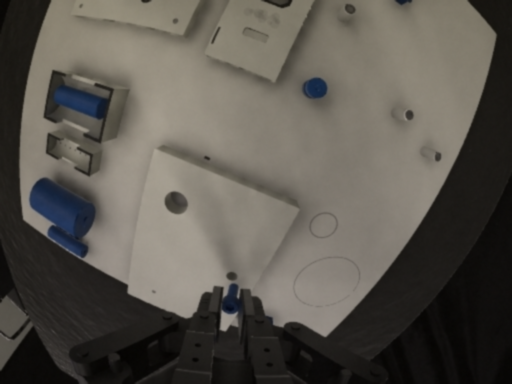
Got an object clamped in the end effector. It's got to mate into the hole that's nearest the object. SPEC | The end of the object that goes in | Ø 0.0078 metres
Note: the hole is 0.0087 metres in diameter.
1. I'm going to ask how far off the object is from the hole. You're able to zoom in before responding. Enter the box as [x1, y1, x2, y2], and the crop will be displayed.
[160, 230, 260, 330]
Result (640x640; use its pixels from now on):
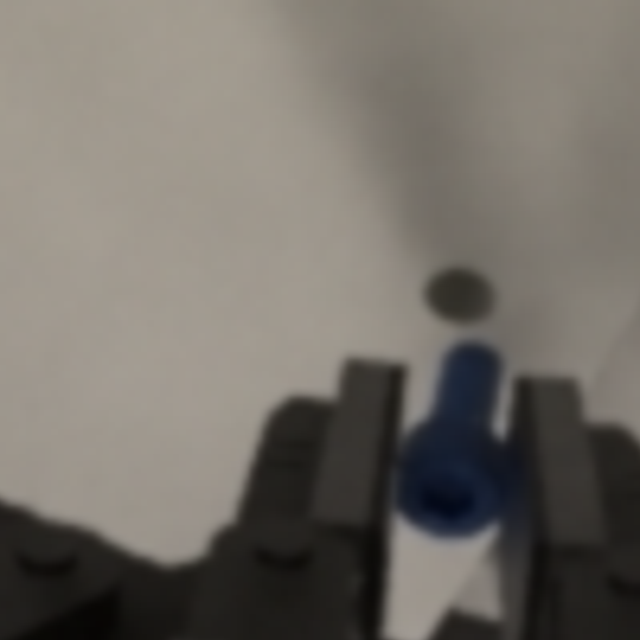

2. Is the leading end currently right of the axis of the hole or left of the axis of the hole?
right

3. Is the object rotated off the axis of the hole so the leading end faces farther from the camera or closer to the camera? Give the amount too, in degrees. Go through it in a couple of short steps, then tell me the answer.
If it were straight, the object would be seen about 45° from end-on
It's seen about 34° from end-on
Its back end leans 45 - 34 = 11° closer to the camera, so its leading end points farther from the camera
So: farther, 11°

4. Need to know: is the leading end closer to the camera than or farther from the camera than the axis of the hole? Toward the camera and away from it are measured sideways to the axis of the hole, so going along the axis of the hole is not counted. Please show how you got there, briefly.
Leading end at (473, 365), hole at (460, 298)
Gap along the axis ≈ 5.3 mm
Pushed straight in, it lands at (477, 337)
Its miss has a component of 35.7 px farther from the camera
Scale that way ≈ 5.8 px/mm
Offset = 35.7 / 5.8 = 6.2 mm
So: farther

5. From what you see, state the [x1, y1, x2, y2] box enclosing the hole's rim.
[425, 271, 496, 324]

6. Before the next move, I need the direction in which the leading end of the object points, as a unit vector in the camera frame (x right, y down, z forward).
[0.03, -0.18, 0.98]
